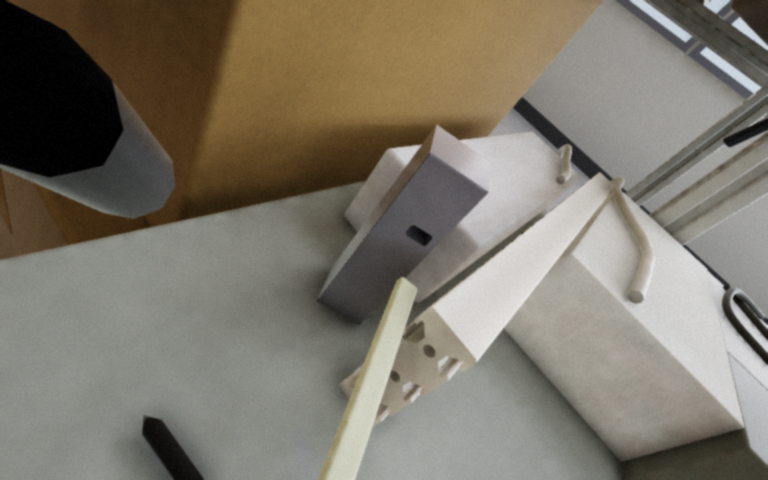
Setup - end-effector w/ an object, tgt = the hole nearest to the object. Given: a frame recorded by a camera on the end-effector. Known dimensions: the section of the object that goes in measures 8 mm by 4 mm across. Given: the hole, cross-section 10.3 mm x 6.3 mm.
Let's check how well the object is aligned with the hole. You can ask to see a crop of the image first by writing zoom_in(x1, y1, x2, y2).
zoom_in(330, 210, 490, 370)
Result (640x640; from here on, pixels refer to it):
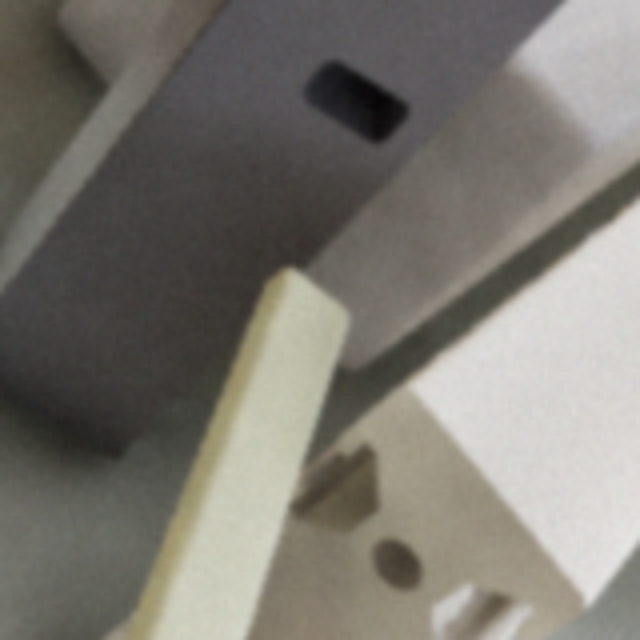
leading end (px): [310, 295]
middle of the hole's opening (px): [355, 102]
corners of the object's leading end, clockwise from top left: [264, 279], [290, 260], [356, 312], [328, 329]
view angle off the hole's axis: 37°
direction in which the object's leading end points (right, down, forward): [0.30, -0.61, 0.73]
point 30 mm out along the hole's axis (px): [311, 311]
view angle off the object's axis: 48°
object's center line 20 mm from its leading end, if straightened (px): [274, 465]
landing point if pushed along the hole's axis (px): [340, 152]
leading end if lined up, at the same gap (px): [325, 244]
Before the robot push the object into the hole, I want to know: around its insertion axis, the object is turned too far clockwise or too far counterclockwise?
Too far clockwise
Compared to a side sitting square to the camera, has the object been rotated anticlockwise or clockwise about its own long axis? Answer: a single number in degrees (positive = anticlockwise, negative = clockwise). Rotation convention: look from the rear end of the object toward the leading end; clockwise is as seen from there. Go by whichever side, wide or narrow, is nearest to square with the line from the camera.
-26
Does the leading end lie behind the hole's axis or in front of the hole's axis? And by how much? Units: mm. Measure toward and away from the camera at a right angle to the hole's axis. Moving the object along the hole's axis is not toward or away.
behind, 6.7 mm
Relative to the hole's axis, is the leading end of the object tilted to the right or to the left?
right
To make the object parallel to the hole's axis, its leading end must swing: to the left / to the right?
left
